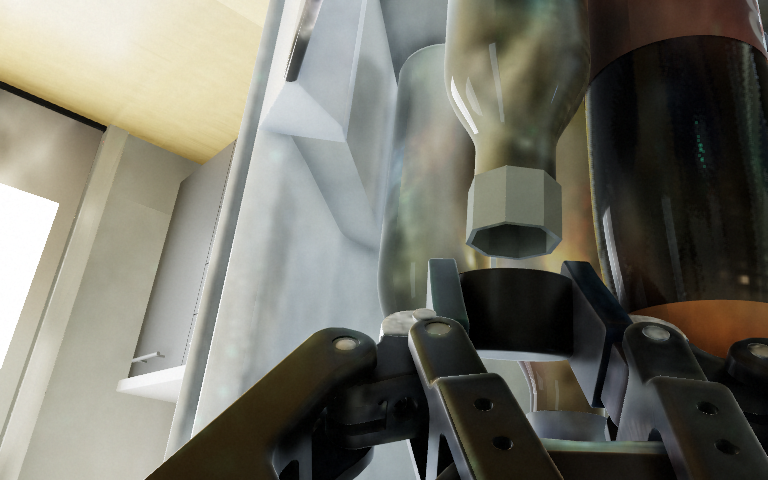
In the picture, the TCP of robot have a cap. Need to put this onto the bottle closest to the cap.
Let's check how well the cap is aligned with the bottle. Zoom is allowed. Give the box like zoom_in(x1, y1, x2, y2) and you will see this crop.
zoom_in(410, 170, 620, 380)
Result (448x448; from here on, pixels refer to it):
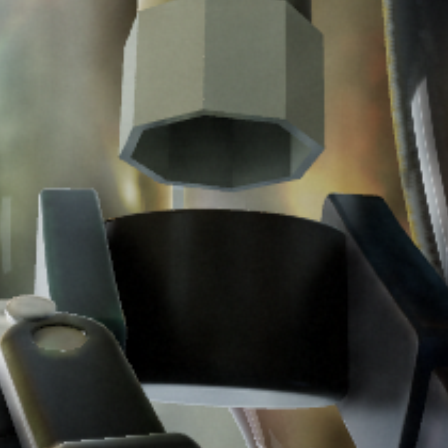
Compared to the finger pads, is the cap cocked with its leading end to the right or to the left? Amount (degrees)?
2 degrees right
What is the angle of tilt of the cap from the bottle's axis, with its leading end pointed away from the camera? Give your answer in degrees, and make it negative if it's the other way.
-9
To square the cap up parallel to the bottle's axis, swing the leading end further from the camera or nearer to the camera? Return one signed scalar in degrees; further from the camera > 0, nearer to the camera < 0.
9
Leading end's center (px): (218, 233)
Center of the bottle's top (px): (218, 154)
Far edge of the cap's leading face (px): (218, 255)
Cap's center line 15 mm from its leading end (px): (216, 355)
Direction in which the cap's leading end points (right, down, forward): [0.07, -0.97, 0.24]
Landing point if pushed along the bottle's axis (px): (219, 155)
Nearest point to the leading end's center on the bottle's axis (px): (217, 232)
